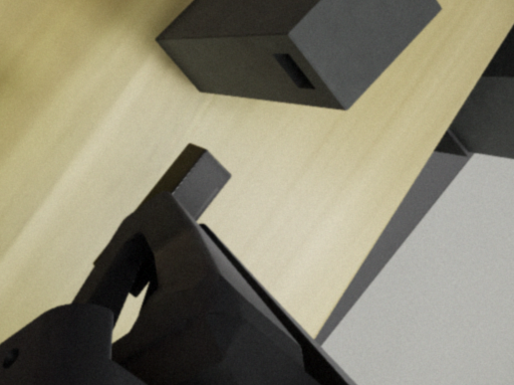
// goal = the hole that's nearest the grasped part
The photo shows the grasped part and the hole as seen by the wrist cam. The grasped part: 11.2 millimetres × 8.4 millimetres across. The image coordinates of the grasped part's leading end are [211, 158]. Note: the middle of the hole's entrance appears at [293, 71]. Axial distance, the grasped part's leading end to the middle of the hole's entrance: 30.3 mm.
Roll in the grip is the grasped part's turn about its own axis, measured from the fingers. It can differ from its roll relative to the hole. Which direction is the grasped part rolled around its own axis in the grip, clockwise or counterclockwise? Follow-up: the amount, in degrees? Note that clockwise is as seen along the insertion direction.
6 deg clockwise
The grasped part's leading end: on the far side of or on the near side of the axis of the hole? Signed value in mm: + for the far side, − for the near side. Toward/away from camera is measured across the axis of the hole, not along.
2.7
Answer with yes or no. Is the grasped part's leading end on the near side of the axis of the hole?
No
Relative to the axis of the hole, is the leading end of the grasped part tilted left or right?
Left
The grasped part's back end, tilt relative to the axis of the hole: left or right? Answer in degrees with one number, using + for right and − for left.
5
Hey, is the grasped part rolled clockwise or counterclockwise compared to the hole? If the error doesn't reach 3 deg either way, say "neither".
Clockwise
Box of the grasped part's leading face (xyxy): [188, 141, 233, 176]
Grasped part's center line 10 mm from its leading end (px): [186, 189]
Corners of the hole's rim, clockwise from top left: [271, 53], [288, 53], [316, 89], [298, 87]
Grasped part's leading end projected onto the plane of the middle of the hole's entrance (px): [291, 74]
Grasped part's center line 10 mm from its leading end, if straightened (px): [183, 187]
